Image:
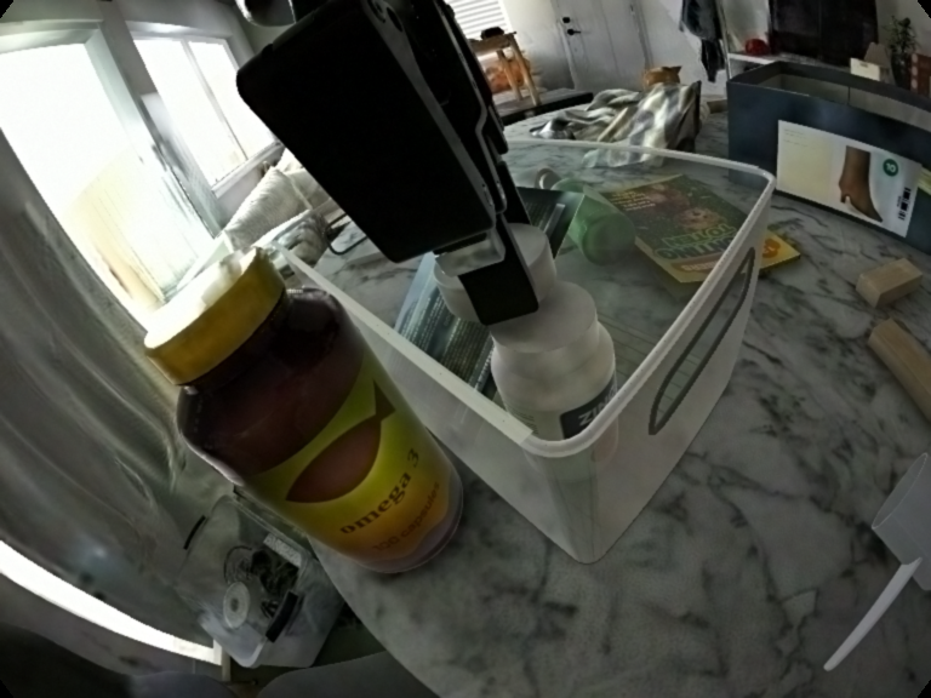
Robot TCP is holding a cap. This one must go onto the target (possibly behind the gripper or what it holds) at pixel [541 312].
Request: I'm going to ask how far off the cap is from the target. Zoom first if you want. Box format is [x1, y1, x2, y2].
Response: [330, 210, 640, 520]
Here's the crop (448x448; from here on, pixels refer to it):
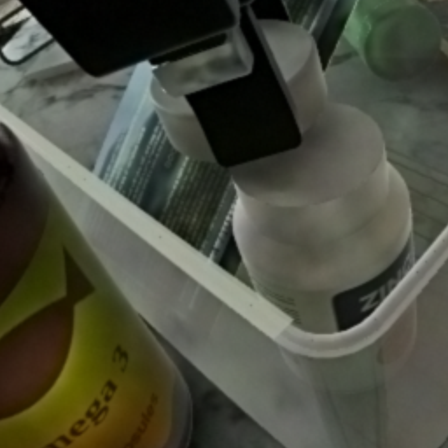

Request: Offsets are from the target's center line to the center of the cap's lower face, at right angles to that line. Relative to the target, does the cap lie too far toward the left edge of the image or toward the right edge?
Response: It lies too far toward the left edge.

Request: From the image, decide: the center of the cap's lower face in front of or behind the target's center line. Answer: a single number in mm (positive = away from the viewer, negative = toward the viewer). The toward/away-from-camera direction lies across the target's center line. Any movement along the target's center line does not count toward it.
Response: +20.0

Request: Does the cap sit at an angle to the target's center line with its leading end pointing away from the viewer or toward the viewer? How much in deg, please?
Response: toward, 1 degree
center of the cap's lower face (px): (245, 106)
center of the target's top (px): (305, 149)
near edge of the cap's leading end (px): (257, 157)
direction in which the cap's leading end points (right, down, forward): [0.33, 0.70, 0.64]
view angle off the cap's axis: 57 degrees
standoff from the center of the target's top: 4.3 mm
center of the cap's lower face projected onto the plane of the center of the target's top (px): (249, 118)
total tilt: 1 degree
